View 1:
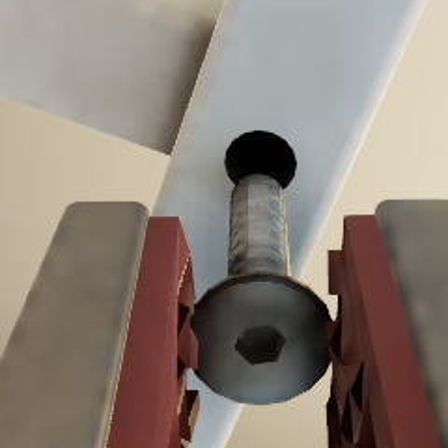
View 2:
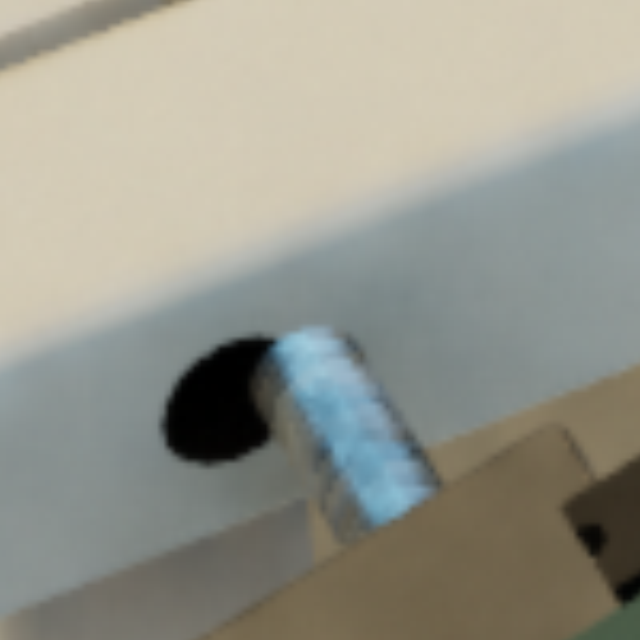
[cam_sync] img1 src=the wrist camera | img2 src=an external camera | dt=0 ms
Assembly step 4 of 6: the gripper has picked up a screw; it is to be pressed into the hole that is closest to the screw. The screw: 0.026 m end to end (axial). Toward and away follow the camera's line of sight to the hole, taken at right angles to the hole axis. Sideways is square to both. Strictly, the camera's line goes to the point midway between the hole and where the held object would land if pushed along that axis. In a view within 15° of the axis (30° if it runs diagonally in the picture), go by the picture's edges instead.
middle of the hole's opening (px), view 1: (260, 163)
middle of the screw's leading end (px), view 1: (257, 196)
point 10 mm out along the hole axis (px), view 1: (245, 218)
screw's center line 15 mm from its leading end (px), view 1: (258, 272)
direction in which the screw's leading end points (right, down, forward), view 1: [0.02, -0.44, 0.90]
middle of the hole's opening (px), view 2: (233, 400)
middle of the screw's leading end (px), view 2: (302, 368)
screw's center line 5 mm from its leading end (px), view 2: (345, 438)
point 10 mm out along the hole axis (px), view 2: (350, 548)
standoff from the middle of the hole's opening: 1 mm
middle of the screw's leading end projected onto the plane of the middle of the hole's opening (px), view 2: (295, 359)
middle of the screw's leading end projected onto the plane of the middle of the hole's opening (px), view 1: (258, 193)

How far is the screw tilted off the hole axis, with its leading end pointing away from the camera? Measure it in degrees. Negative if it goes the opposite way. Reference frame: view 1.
+7

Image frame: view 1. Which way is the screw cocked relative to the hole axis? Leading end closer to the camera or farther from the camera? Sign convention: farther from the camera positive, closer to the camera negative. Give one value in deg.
+7

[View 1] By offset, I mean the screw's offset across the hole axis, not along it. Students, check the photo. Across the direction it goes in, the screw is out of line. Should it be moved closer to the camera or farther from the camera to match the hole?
Closer

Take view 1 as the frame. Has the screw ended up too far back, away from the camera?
Yes

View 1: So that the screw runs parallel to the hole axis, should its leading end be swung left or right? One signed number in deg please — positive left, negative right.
-6

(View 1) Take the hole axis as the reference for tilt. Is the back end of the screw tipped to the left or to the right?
right
